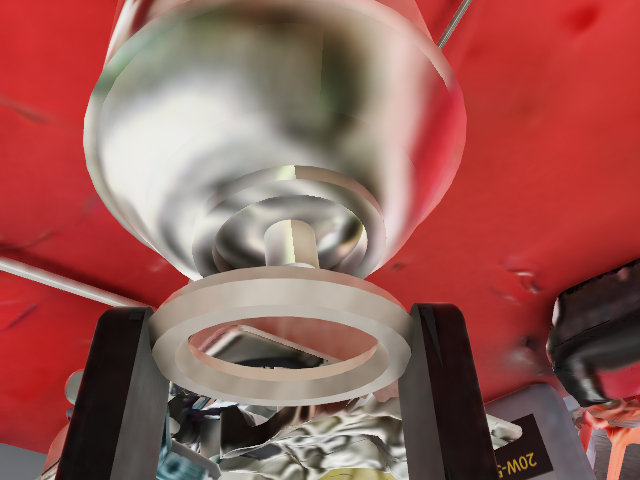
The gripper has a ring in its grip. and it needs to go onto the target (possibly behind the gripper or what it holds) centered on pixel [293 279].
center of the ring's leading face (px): (283, 330)
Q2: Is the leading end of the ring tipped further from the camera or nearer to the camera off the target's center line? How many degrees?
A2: nearer, 7°
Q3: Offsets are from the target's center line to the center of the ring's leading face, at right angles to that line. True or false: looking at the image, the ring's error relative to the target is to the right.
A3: False
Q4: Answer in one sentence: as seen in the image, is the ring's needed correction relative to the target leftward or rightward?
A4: Its needed correction is rightward.
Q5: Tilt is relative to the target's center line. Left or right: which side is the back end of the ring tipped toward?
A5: Left
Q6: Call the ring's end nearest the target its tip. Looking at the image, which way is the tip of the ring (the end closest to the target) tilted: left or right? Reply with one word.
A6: right
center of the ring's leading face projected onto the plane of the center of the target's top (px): (282, 311)
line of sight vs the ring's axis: 65°
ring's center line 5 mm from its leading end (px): (283, 360)
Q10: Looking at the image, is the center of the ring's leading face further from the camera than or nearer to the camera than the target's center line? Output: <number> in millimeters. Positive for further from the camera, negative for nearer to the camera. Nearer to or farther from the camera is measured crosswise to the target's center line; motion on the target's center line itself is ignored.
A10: 8
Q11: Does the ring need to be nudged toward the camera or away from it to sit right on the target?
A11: Toward it
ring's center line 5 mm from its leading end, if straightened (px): (286, 358)
